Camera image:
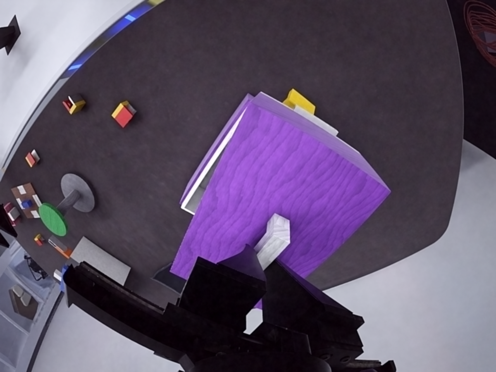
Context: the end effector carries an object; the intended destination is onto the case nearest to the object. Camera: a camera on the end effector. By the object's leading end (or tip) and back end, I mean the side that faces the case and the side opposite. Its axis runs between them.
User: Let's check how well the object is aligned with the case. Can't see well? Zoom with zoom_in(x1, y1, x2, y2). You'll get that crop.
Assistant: zoom_in(110, 30, 390, 310)
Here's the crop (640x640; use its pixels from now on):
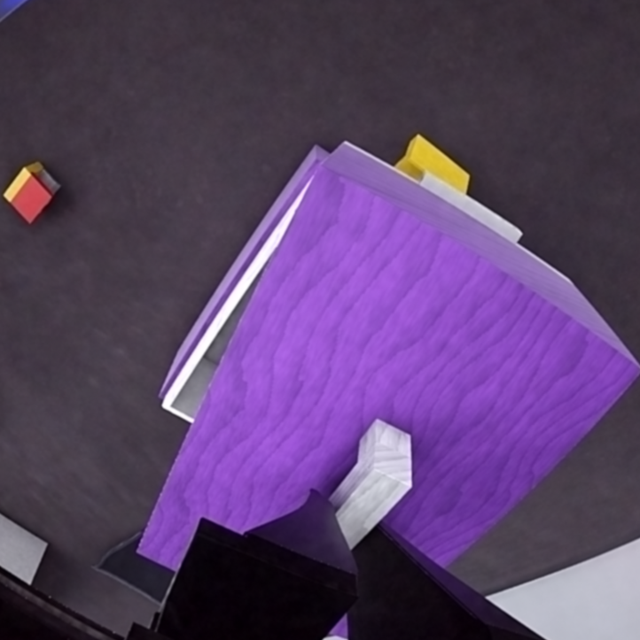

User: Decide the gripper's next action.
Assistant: Swing the object's back end 8° right and 3° away from the camera, pivoting on its leading end. Turn it 8° clockwise, as seen from its back end. Move the object 2.52 cm left and 1.45 cm away from the camera. Then push it straight on.

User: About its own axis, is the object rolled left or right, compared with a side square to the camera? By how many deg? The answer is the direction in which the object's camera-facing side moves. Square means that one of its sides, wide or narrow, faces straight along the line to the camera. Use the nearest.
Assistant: 23° right
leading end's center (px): (357, 375)
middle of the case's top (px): (305, 350)
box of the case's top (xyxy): [161, 173, 472, 476]
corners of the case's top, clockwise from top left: (318, 173), (472, 285), (296, 476), (161, 407)
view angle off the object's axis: 31°
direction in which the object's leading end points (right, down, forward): [0.14, -0.48, 0.86]
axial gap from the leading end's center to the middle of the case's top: 4.83 cm
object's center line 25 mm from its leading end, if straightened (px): (361, 409)
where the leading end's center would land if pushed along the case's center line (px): (350, 325)
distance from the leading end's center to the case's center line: 2.91 cm
